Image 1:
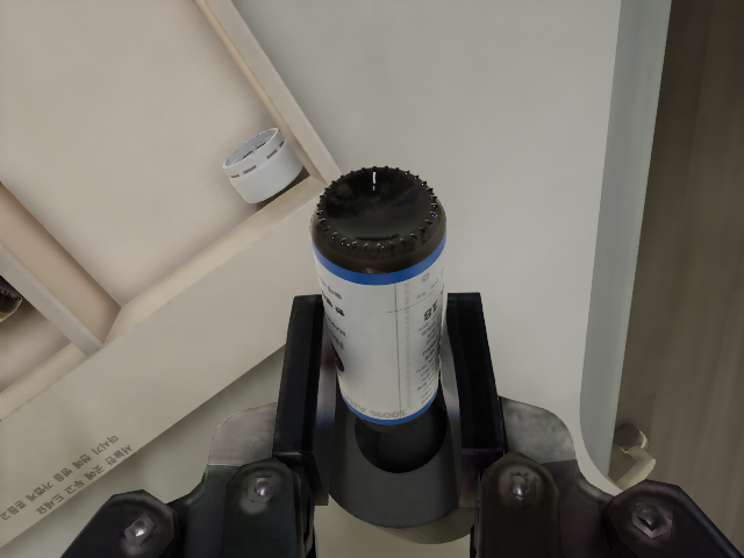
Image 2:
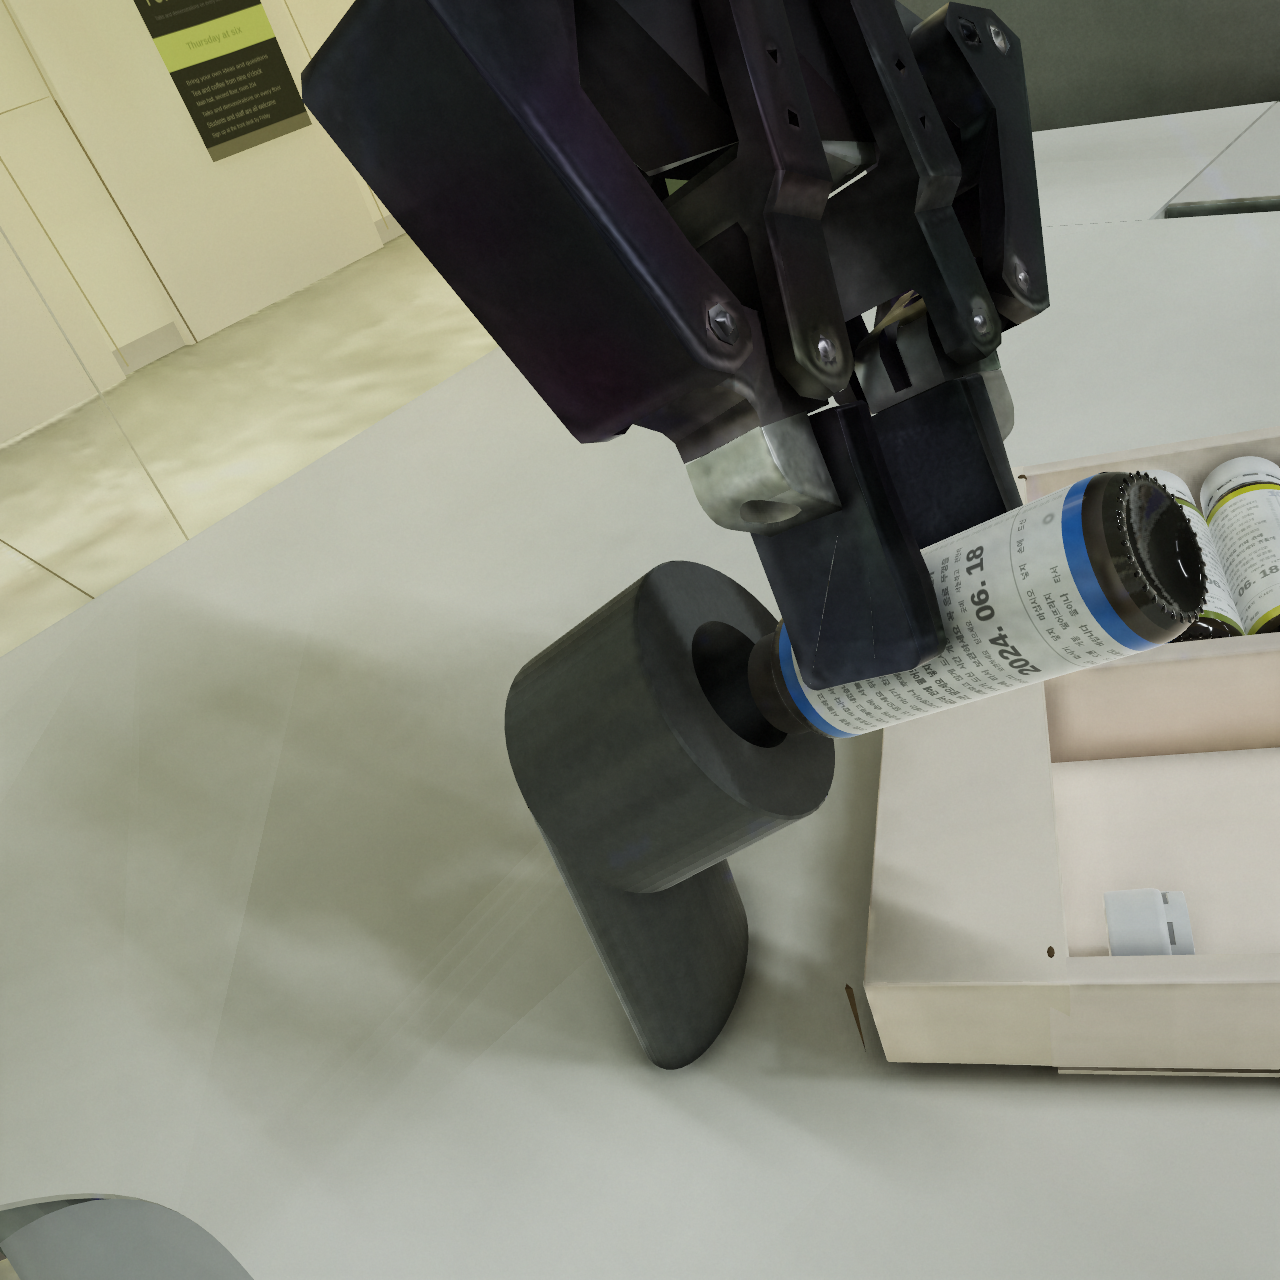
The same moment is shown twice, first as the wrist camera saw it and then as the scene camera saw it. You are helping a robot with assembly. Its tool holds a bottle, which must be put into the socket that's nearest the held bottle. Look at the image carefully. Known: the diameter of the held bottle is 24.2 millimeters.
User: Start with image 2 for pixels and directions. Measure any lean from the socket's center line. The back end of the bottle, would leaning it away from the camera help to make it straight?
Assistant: Yes
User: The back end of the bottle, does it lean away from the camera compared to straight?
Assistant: No
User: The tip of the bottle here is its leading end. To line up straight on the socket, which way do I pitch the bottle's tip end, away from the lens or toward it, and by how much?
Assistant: Toward the lens, 15°
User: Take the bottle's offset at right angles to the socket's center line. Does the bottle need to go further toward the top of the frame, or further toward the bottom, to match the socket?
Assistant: Further toward the top
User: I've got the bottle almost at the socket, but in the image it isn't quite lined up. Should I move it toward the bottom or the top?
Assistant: top
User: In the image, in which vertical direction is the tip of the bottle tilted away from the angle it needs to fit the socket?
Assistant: Up
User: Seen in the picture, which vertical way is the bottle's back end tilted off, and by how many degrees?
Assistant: Down, 8°
